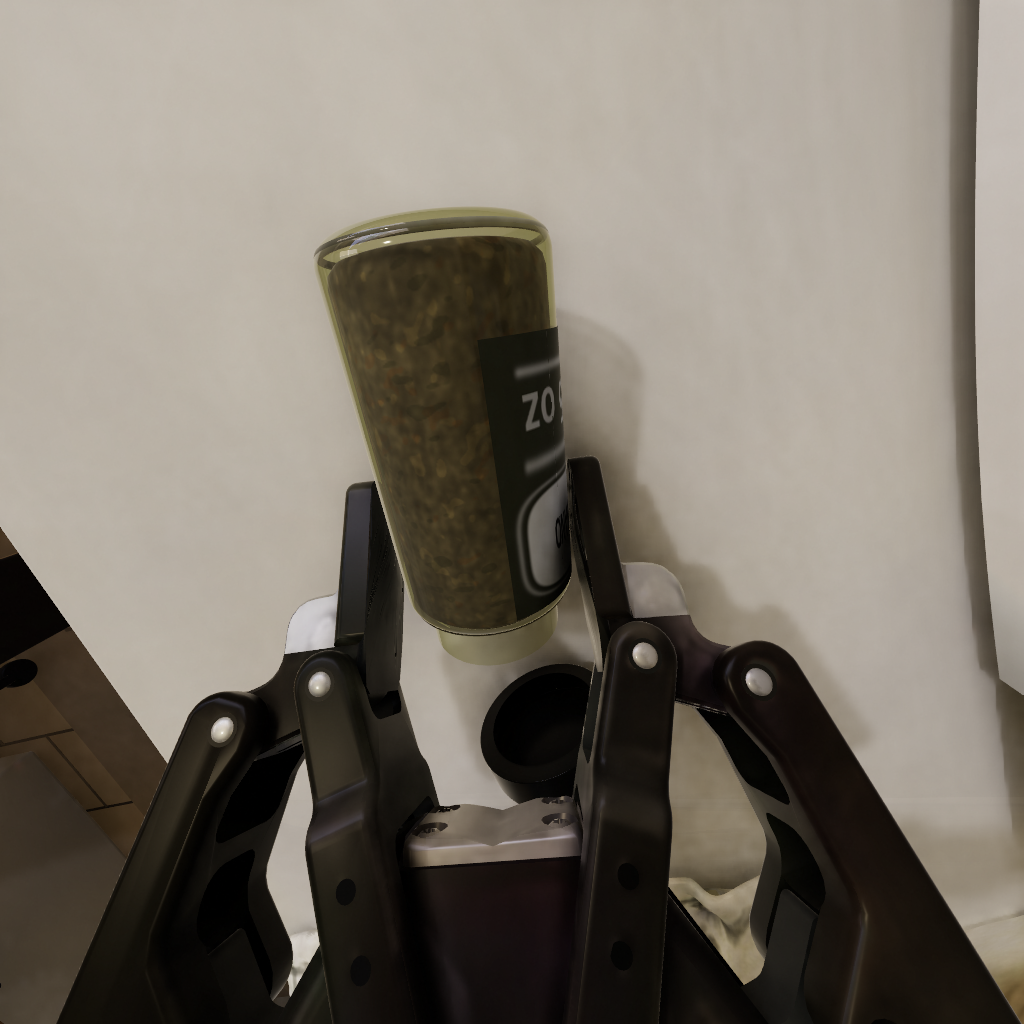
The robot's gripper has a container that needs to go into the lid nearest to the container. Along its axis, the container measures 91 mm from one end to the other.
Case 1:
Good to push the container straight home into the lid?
No. Swing the container's back end 13 degrees left and 13 degrees farther from the camera, pivoting on its leading end. Move the container 3 mm farther from the camera. Then guide it straight in.
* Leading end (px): [497, 617]
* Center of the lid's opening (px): [543, 714]
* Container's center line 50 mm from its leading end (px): [468, 449]
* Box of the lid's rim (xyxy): [493, 672, 595, 765]
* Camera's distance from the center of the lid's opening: 14.4 cm
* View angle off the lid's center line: 47 degrees
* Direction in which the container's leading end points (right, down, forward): [0.12, 0.89, 0.44]
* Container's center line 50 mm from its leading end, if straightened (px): [418, 456]
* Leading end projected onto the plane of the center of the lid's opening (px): [547, 720]
